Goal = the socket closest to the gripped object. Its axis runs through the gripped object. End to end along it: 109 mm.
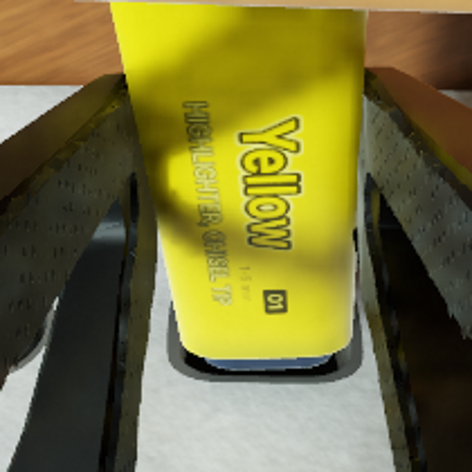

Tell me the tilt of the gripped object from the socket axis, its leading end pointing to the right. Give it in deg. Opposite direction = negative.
4

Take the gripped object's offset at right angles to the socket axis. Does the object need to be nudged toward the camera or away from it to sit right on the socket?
Away from it

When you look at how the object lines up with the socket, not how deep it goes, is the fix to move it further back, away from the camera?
Yes

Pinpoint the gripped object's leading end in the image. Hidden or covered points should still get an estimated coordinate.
[267, 341]

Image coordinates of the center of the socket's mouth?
[264, 327]

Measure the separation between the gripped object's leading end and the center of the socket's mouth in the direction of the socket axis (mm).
1.7 mm

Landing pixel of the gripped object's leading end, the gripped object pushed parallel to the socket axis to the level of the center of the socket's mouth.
[267, 347]
